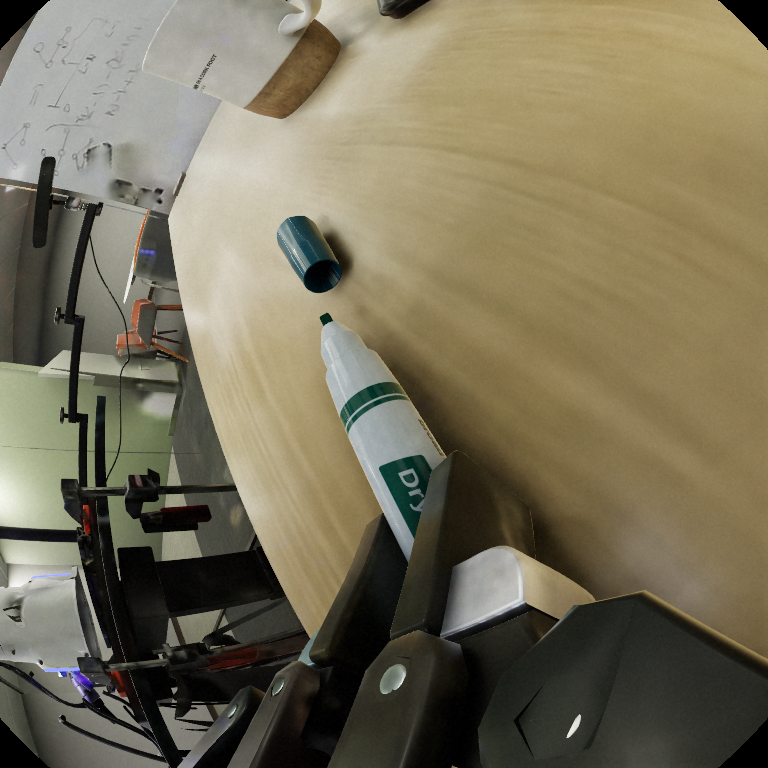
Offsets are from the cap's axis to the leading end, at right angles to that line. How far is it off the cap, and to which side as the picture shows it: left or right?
6 mm to the left
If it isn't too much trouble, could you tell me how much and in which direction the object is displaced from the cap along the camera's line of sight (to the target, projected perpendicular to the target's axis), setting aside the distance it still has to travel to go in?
2 mm away from the camera
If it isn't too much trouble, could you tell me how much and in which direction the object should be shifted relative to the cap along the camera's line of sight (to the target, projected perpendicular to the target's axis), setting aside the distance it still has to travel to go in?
2 mm toward the camera
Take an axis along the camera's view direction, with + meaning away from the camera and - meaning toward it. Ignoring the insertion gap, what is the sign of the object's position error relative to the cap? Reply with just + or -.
+
